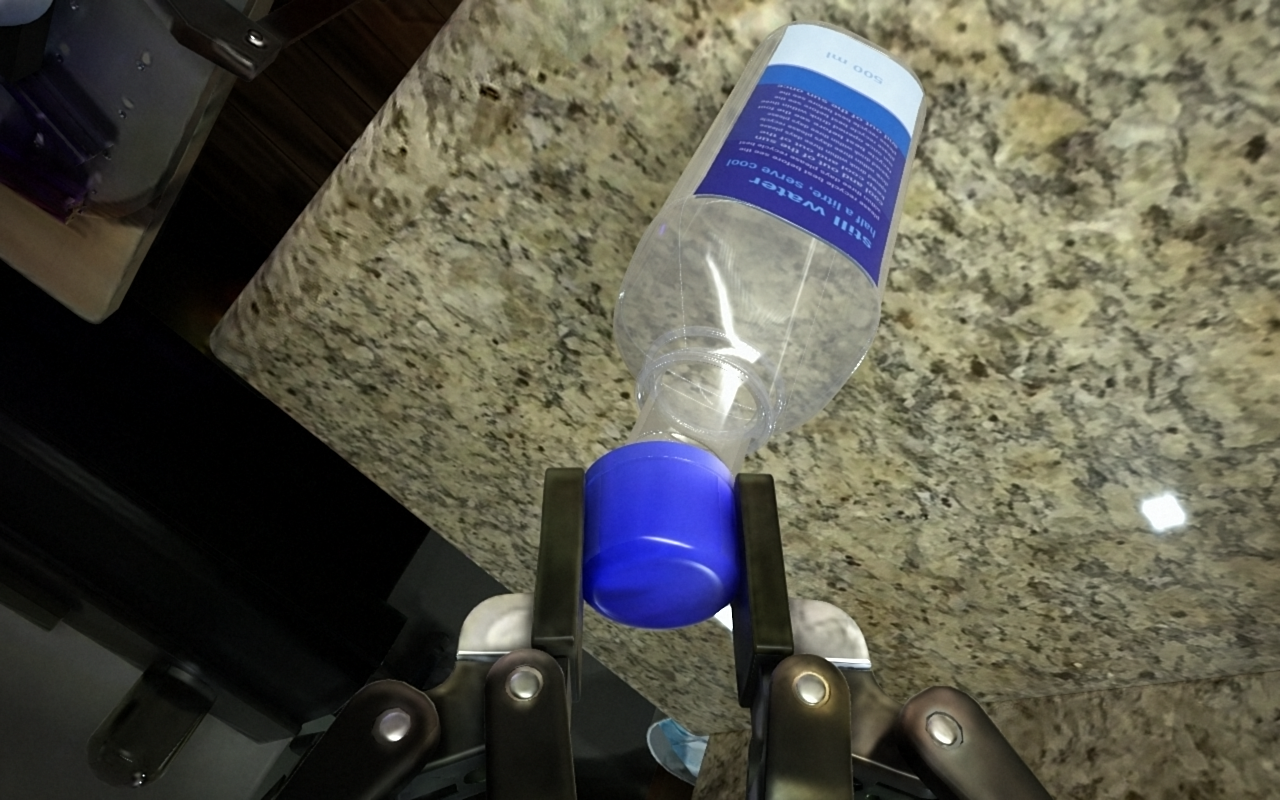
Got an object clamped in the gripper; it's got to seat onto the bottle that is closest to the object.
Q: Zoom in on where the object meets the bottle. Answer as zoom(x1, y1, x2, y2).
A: zoom(480, 280, 870, 670)
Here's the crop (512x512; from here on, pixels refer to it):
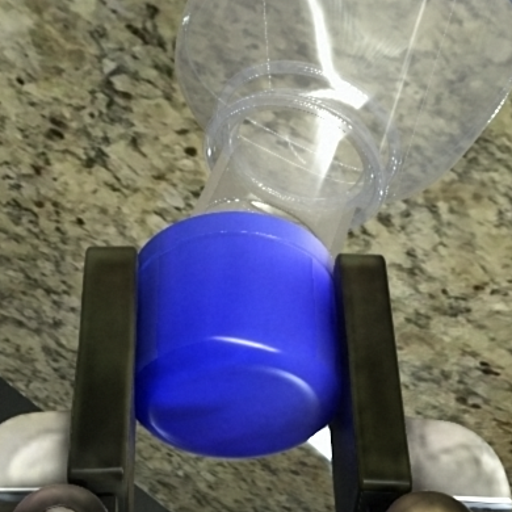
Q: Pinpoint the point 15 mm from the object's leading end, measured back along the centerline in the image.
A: (234, 361)
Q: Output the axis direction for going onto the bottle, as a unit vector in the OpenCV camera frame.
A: [0.33, -0.67, 0.67]
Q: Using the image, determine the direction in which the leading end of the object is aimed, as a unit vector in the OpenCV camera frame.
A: [0.01, -0.71, 0.71]
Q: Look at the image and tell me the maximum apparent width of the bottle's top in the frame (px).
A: 153 px
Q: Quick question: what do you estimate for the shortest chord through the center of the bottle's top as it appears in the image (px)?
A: 94 px
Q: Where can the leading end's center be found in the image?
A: (233, 278)
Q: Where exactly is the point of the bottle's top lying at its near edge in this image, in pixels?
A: (279, 201)
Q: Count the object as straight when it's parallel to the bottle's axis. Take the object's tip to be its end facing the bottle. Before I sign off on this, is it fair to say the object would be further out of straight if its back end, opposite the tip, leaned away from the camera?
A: No
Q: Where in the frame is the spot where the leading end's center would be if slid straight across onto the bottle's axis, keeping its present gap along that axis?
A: (235, 307)
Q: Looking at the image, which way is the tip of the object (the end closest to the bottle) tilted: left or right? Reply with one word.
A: left
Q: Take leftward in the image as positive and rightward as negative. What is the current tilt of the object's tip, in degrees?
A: 18°
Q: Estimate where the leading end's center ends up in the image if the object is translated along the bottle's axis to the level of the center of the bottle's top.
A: (258, 218)
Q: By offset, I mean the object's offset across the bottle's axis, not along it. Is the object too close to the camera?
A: Yes.
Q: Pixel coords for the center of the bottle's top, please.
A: (260, 248)
